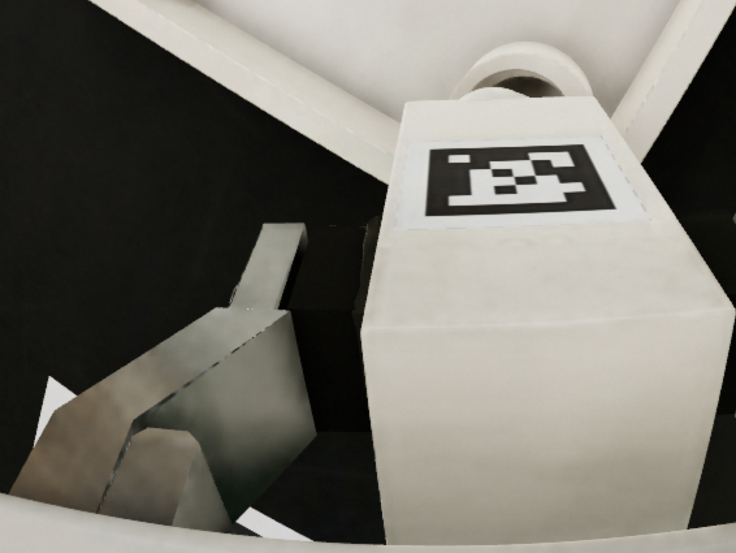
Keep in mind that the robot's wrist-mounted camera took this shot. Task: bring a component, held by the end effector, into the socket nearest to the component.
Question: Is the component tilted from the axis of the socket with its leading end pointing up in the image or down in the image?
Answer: up
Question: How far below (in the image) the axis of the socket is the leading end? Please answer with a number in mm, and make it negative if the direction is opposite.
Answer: 0.3
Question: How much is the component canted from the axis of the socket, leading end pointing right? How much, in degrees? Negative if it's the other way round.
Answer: -8
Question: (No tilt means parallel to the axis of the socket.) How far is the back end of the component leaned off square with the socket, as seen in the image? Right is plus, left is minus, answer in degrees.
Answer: 8°
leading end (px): (492, 134)
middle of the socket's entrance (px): (517, 126)
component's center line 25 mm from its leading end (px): (501, 185)
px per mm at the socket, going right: 4.9
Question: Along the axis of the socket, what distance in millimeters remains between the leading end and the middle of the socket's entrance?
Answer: Unclear when looking along the axis: about 4 to 19 mm. A look from the side would settle it.
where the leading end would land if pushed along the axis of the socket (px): (495, 127)
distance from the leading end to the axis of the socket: 4.5 mm
